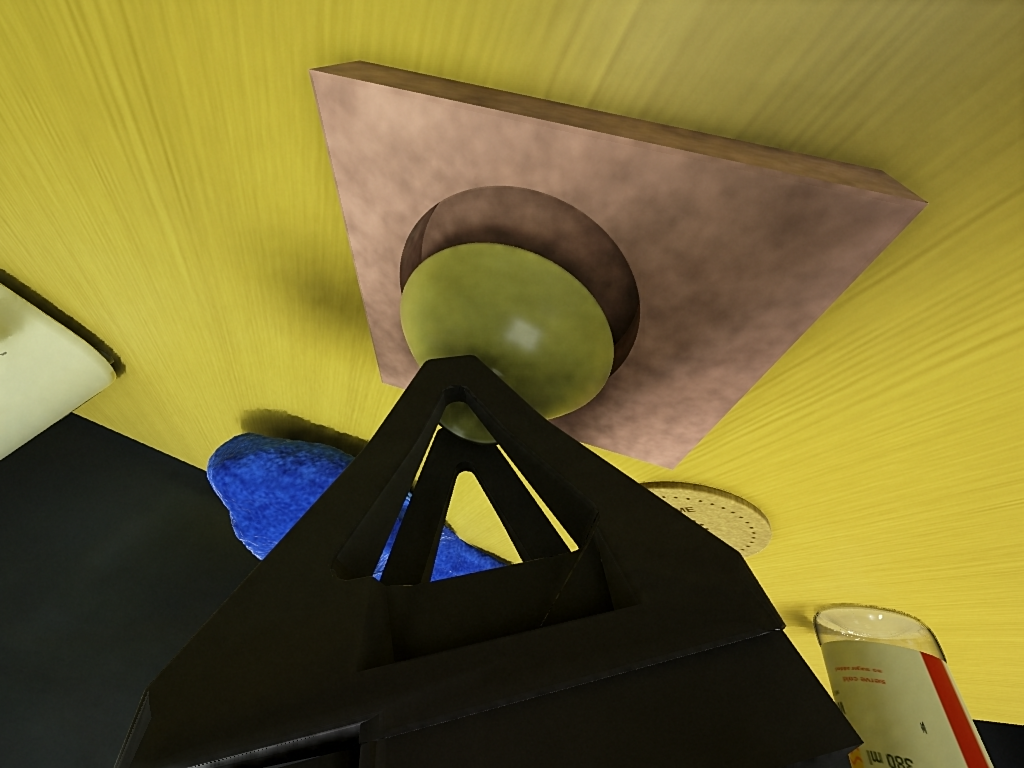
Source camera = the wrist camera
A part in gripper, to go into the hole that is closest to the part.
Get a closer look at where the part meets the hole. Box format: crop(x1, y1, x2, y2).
crop(350, 80, 820, 550)
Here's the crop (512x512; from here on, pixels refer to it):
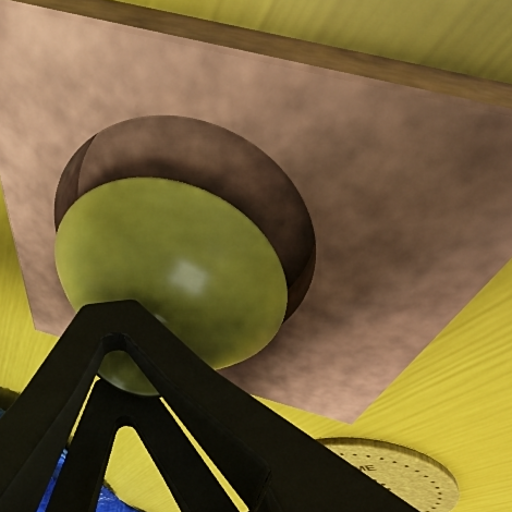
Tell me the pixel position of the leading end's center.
x=166, y=290
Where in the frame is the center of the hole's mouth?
x=176, y=259
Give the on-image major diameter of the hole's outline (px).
272 px
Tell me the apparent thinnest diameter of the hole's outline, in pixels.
221 px
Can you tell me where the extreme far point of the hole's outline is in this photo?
x=142, y=334
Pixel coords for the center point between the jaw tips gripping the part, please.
x=114, y=344
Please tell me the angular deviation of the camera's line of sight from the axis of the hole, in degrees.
39°
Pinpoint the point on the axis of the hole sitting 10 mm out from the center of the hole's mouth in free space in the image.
x=167, y=279
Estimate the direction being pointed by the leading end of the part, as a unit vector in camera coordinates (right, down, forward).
[0.27, -0.71, 0.65]
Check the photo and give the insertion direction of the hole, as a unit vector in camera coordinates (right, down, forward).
[0.27, -0.70, 0.66]
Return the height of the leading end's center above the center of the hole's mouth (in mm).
1.1 mm
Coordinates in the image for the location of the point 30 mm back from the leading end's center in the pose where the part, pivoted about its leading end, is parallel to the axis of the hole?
x=135, y=359
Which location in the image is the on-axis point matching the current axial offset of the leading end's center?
x=175, y=261
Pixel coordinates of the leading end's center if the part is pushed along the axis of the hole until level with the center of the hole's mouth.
x=167, y=288
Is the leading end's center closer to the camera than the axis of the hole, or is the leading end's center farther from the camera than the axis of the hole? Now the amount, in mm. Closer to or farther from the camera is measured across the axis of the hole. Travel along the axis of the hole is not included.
Farther, 12.5 mm
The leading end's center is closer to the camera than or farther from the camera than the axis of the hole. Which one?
Farther
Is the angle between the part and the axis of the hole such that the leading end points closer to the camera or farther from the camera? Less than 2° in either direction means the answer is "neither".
neither
